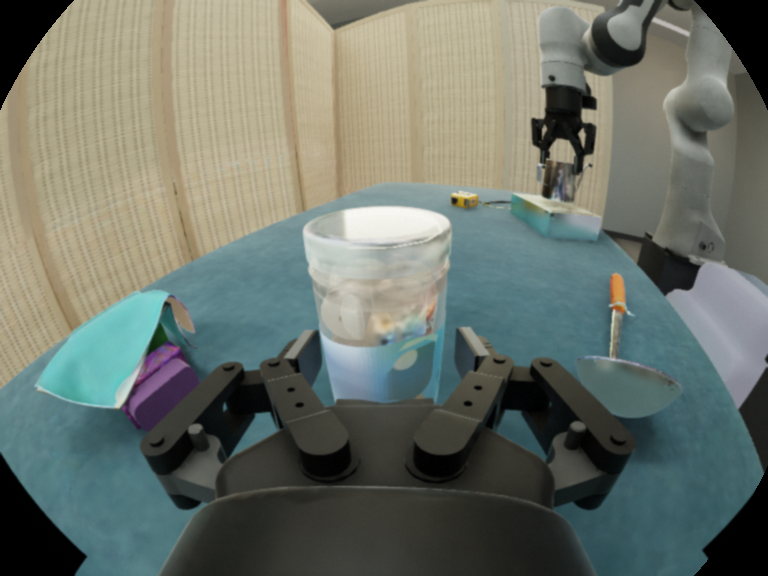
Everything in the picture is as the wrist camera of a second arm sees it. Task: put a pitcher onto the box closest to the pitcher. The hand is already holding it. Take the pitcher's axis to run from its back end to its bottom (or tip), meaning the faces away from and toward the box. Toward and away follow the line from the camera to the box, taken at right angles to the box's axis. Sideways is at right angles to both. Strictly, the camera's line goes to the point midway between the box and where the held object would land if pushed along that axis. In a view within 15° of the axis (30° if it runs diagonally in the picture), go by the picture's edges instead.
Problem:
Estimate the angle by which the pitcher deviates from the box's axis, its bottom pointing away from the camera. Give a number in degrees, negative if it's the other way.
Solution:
1

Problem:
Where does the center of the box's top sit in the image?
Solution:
[553, 203]

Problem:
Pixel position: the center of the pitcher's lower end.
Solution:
[557, 199]

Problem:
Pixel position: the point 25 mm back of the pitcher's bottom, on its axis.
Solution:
[558, 187]

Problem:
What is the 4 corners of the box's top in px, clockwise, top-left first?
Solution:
[511, 193], [556, 197], [602, 217], [550, 212]

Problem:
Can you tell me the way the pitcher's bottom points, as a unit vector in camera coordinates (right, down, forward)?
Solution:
[0.03, 0.88, 0.47]

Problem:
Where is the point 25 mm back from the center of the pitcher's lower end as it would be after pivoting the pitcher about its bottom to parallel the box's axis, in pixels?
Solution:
[558, 187]

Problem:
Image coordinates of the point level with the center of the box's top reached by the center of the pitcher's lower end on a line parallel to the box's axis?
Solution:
[556, 203]
